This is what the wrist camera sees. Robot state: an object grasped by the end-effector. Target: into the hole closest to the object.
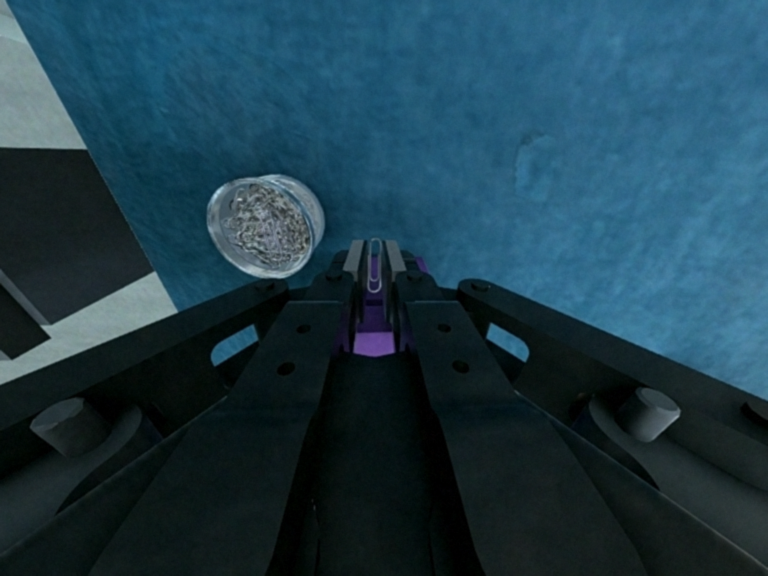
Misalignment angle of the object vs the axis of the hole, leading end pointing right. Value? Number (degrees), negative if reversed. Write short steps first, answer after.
Leading end at [374, 292]
20 mm back along its center line: [374, 255]
If it were straight, that would be at [373, 257]
The difference has a component of 1.0 px right
At about 2.01 px/mm, that's 1.0 / 2.01 = 0.5 mm
Its back end leans asin(0.5 / 20) = 1° that way, so its leading end points left
Final answer: -1
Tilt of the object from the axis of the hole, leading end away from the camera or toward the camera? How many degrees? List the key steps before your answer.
Leading end at [374, 292]
20 mm back along its center line: [374, 255]
If it were straight, that would be at [373, 257]
The difference has a component of 2.3 px away from the camera
At about 0.77 px/mm, that's 2.3 / 0.77 = 3.0 mm
Its back end leans asin(3.0 / 20) = 9° that way, so its leading end points toward the camera
Final answer: 9° toward
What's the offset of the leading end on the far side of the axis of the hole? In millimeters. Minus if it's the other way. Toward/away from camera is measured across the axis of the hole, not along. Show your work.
Leading end at [374, 292], hole at [371, 302]
Gap along the axis ≈ 6.4 mm
Pushed straight in, it lands at [374, 302]
Its miss has a component of 0.2 px away from the camera
Scale that way ≈ 1.01 px/mm
Offset = 0.2 / 1.01 = 0.2 mm
Final answer: 0.2
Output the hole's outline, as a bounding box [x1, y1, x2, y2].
[358, 299, 383, 306]
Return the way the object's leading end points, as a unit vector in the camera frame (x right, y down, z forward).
[-0.02, 0.93, 0.36]
